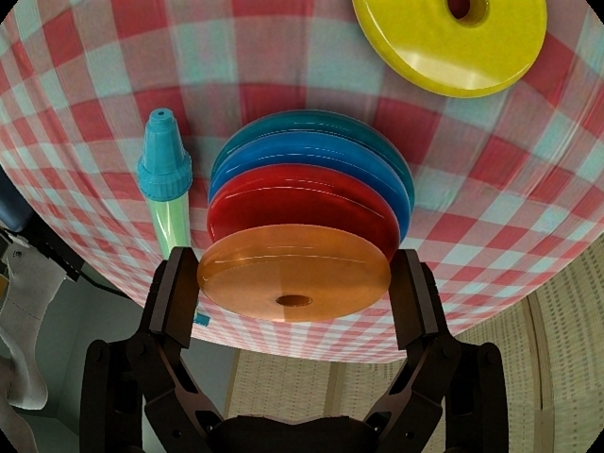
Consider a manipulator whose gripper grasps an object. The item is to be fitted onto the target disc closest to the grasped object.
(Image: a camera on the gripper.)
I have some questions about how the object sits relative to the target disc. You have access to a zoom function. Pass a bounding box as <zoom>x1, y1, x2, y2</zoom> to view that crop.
<zoom>180, 60, 540, 420</zoom>
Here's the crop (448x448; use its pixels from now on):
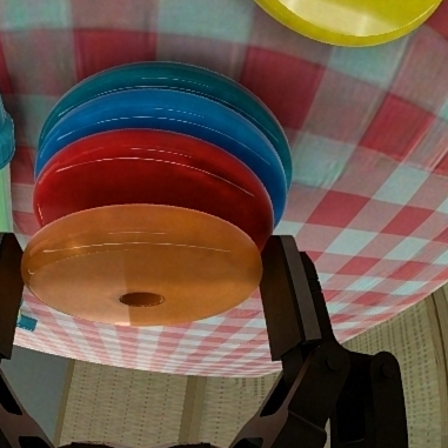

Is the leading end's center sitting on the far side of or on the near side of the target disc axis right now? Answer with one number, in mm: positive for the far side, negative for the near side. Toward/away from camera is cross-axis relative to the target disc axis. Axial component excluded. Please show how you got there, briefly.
Leading end at (141,267), target disc at (148,242)
Gap along the axis ≈ 10.9 mm
Pushed straight on, it lands at (145,243)
Its miss has a component of 1.5 px to the far side
Scale that way ≈ 1.27 px/mm
Offset = 1.5 / 1.27 = 1.2 mm
So: 1.2

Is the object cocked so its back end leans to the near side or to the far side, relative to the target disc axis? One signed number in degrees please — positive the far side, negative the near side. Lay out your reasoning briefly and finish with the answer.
If it were straight, the object would be seen about 65° from end-on
It's seen about 65° from end-on
Its back end leans 65 - 65 = 0°
So: 0

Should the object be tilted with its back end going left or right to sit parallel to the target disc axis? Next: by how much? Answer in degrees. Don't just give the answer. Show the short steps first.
Leading end at (141,267)
10 mm back along its center line: (141,292)
If it were straight, that would be at (137,292)
The difference has a component of 3.6 px right
At about 2.75 px/mm, that's 3.6 / 2.75 = 1.3 mm
Its back end leans asin(1.3 / 10) = 7° that way, so its leading end points left
So: left, 7°
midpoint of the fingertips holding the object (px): (141,237)
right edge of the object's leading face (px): (247,269)
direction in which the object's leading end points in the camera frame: [-0.01, -0.81, 0.59]
